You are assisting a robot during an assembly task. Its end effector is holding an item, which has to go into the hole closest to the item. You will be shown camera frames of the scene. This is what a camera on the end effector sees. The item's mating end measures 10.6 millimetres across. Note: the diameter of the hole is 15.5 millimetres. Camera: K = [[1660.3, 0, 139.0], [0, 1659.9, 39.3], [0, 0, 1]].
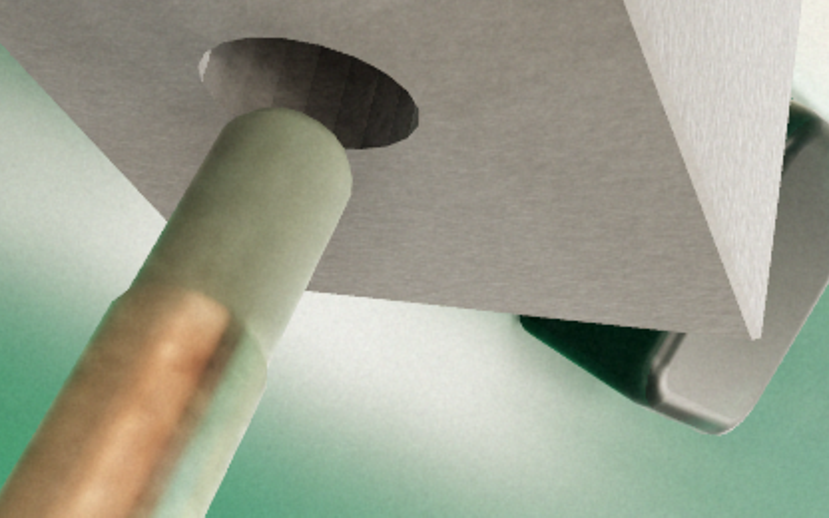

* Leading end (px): (290, 154)
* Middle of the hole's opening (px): (307, 95)
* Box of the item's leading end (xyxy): [224, 98, 358, 207]
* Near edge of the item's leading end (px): (307, 106)
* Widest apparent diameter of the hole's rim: 226 px
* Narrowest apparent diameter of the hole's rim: 98 px
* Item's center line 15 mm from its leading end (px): (205, 311)
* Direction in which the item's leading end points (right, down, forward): [0.41, -0.60, 0.68]
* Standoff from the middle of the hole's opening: 4 mm
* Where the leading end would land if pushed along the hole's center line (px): (305, 96)
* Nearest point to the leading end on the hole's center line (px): (292, 153)
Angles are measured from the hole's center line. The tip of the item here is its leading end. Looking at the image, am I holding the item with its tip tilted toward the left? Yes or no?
No
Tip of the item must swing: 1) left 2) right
1
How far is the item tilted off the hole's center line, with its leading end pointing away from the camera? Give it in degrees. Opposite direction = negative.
19
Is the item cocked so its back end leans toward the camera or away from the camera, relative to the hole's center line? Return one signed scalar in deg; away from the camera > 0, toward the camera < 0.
-19
